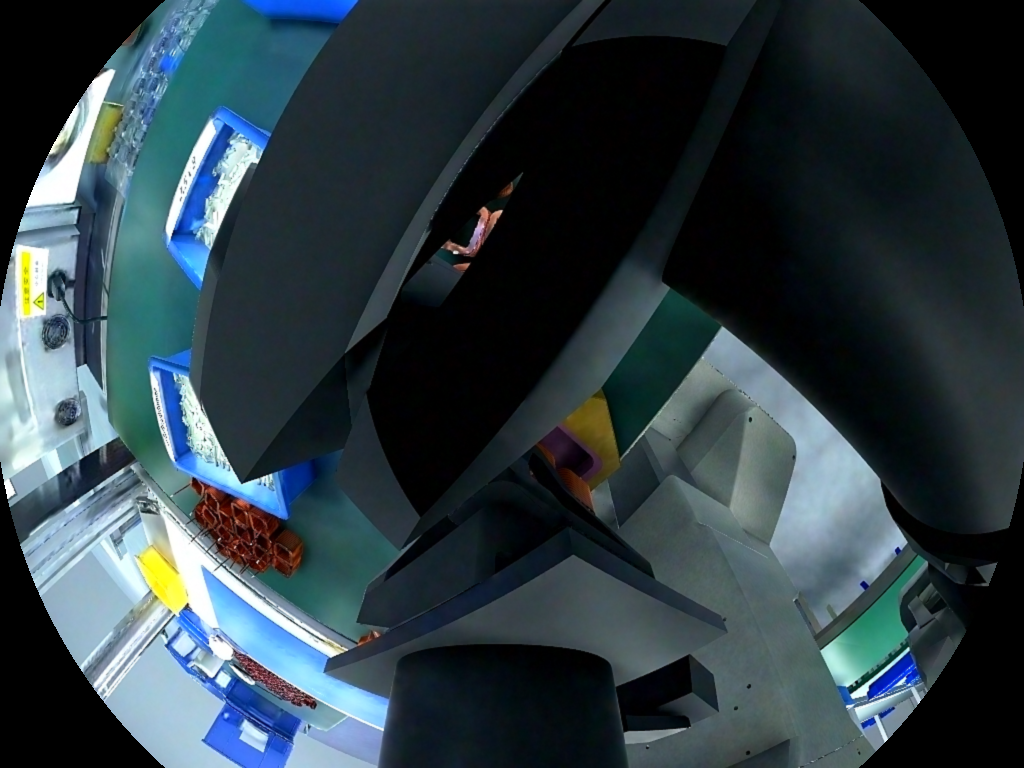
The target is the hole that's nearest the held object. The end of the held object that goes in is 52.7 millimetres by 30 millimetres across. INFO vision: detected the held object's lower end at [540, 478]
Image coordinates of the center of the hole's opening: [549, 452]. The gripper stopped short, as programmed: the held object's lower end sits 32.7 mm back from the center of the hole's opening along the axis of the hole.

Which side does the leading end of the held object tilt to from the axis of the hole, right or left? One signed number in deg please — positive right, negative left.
-4
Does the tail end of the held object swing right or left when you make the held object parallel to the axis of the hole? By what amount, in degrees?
left, 4°
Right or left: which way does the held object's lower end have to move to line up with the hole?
right
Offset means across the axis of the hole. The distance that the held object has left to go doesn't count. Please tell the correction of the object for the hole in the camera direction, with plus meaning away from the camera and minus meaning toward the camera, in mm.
+2 mm
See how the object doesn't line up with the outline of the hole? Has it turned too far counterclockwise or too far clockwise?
clockwise
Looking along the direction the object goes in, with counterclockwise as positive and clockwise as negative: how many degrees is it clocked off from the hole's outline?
-2°
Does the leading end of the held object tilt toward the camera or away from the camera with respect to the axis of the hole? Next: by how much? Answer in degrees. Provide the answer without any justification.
toward, 3°
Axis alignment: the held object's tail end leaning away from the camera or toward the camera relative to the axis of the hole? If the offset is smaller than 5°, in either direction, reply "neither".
neither
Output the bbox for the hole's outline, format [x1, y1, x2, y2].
[499, 406, 598, 492]
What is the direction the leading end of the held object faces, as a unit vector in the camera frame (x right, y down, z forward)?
[0.03, -0.37, 0.93]
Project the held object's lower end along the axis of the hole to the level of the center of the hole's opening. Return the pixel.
[541, 448]
